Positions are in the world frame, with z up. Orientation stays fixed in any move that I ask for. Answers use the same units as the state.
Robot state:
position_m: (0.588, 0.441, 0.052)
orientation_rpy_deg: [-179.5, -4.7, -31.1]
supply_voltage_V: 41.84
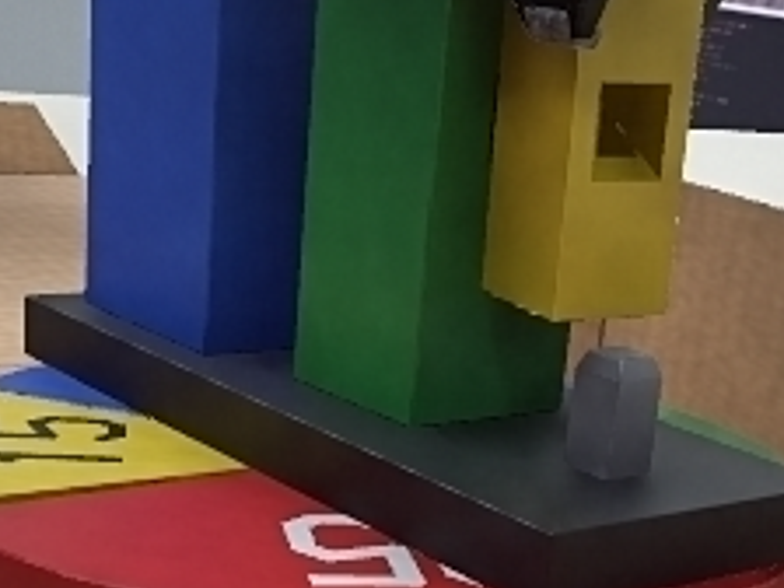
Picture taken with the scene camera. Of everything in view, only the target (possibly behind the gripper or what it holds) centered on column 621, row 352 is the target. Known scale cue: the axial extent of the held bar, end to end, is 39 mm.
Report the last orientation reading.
[-179.5, -4.7, -31.1]
